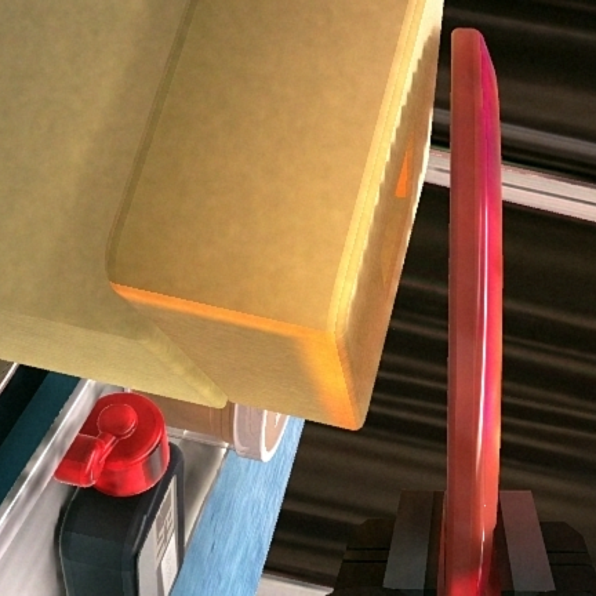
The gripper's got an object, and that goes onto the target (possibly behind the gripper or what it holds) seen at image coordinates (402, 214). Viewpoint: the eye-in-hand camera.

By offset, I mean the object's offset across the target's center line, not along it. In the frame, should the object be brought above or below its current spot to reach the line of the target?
Above
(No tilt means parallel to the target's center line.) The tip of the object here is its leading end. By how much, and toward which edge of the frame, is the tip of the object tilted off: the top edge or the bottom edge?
11° toward the bottom edge
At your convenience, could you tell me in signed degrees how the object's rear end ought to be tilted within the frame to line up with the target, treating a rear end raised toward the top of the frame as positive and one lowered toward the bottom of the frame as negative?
-11°
